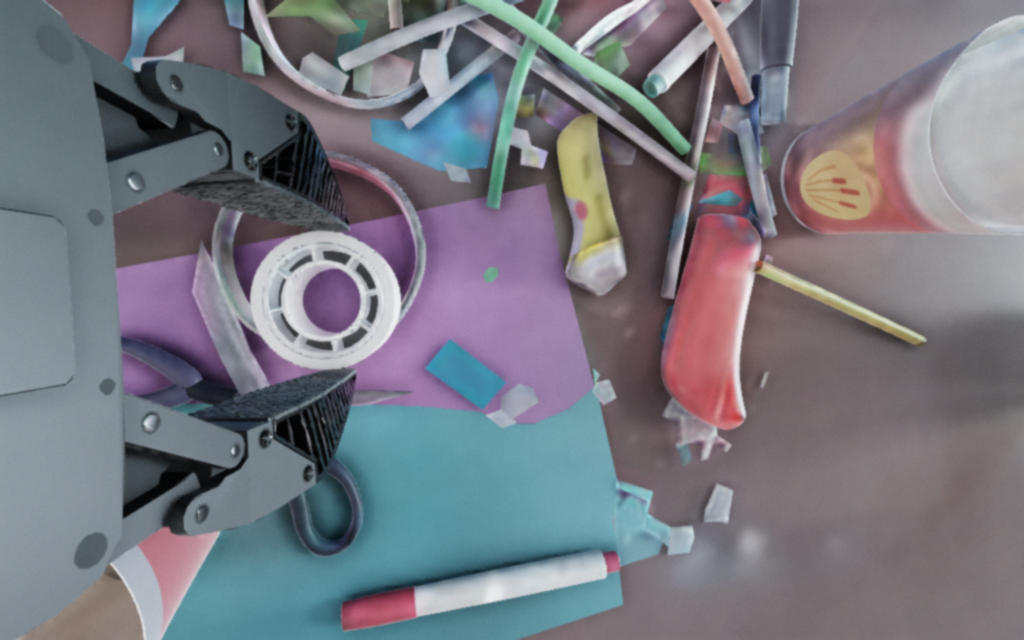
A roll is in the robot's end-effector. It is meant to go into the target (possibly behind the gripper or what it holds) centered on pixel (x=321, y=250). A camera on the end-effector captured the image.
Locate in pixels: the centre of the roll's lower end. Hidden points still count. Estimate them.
(336, 300)
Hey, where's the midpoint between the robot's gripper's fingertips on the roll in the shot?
(346, 300)
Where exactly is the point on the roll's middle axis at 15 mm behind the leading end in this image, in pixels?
(327, 300)
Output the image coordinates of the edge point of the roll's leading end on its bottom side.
(337, 363)
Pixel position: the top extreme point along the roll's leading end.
(335, 237)
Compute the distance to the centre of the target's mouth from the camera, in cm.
22.4 cm
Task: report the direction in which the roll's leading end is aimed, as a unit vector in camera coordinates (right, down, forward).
[-0.13, -0.04, 0.99]
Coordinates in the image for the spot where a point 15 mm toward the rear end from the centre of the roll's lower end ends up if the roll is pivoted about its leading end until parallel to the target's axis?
(329, 300)
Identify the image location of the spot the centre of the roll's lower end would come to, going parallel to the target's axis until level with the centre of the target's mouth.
(340, 300)
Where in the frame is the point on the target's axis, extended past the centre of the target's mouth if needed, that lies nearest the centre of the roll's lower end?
(317, 248)
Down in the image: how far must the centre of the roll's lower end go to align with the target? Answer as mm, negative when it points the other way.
-21.3
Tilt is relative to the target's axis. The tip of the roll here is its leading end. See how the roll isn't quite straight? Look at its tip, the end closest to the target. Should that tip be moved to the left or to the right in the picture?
Left
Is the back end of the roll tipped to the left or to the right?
left
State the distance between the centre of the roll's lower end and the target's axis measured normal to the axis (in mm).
22.5
